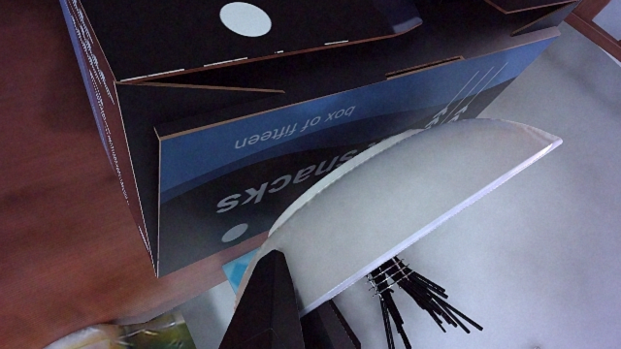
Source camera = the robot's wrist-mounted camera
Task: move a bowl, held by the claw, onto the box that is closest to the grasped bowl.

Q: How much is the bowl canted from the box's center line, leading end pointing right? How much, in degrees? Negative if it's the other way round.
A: -1
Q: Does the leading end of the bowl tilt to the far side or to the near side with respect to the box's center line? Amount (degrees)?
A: near side, 1 degree
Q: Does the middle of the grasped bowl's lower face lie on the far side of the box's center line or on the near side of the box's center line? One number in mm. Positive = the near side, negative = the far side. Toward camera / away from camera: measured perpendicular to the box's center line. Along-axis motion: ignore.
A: -1.8
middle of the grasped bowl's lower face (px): (350, 190)
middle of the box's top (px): (369, 152)
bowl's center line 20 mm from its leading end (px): (371, 222)
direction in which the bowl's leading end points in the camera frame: [-0.53, -0.79, 0.30]
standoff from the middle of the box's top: 11.1 mm
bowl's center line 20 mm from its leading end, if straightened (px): (371, 222)
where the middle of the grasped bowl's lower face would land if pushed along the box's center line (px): (338, 174)
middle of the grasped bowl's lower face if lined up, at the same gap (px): (381, 168)
